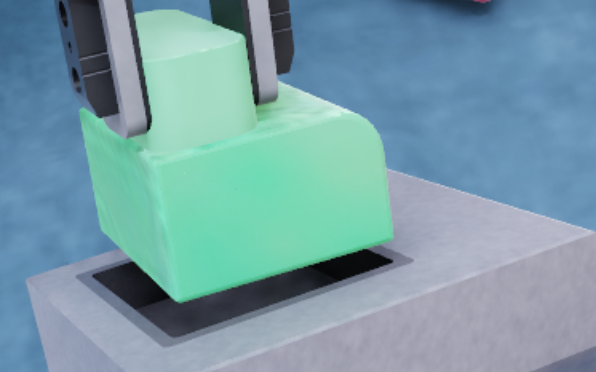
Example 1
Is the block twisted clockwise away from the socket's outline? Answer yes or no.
Yes
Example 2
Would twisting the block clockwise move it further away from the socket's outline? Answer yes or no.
Yes
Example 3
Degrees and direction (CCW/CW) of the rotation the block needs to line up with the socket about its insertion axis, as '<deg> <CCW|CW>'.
2 CCW
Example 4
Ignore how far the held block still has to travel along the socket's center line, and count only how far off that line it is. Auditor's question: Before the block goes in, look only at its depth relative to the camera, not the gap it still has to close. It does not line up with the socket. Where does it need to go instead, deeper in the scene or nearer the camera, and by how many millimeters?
Deeper in the scene, 3 mm
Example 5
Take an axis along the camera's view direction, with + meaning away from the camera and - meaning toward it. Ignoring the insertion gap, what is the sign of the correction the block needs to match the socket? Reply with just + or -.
+
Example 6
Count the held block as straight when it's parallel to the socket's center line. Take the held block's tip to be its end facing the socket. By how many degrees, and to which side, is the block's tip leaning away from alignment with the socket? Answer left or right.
3 degrees, left
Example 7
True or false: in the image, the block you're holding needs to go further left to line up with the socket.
True
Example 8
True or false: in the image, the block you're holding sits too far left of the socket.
False
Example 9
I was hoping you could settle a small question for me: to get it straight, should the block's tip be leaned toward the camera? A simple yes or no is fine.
Yes
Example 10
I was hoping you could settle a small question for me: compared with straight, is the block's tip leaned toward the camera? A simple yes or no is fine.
No
